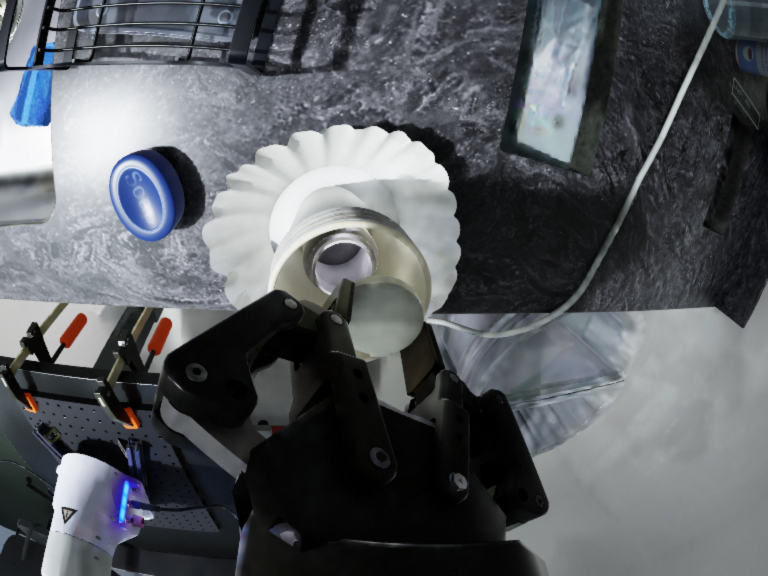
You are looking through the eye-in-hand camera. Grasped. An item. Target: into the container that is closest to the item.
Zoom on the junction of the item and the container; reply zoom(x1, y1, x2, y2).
zoom(200, 150, 510, 460)
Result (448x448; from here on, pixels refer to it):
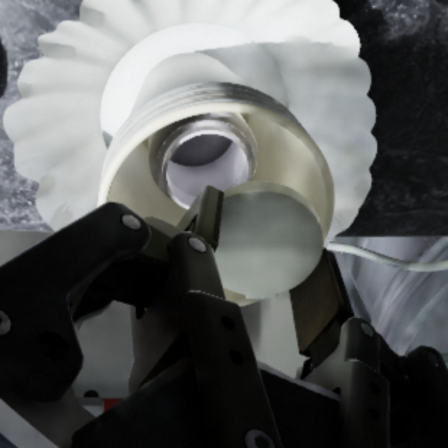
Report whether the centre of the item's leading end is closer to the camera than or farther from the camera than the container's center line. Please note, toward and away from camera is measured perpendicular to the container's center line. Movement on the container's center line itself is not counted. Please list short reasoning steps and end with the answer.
Leading end at (259, 235), container at (219, 219)
Gap along the axis ≈ 6.6 mm
Pushed straight in, it lands at (255, 225)
Its miss has a component of 16.9 px farther from the camera
Scale that way ≈ 2.34 px/mm
Offset = 16.9 / 2.34 = 7.2 mm
So: farther
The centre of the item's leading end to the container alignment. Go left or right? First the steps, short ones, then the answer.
Leading end at (259, 235), container at (219, 219)
Gap along the axis ≈ 6.6 mm
Pushed straight in, it lands at (255, 225)
Its miss has a component of 32.0 px right
Scale that way ≈ 2.83 px/mm
Offset = 32.0 / 2.83 = 11.3 mm
So: left
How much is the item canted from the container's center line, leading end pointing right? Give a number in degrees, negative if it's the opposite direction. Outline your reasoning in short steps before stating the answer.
Leading end at (259, 235)
10 mm back along its center line: (259, 252)
If it were straight, that would be at (265, 252)
The difference has a component of 6.1 px left
At about 3.02 px/mm, that's 6.1 / 3.02 = 2.0 mm
Its back end leans asin(2.0 / 10) = 12° that way, so its leading end points right
So: 12
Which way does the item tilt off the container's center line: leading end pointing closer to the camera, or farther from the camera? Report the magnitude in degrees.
farther, 4°
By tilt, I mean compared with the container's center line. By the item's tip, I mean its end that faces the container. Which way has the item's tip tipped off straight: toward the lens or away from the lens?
Away from the lens, by 4°.
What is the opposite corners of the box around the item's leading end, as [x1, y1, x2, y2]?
[197, 180, 320, 283]
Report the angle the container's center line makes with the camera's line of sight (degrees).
33°
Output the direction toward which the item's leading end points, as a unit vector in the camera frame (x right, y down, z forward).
[-0.02, -0.50, 0.87]
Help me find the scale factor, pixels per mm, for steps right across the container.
2.9
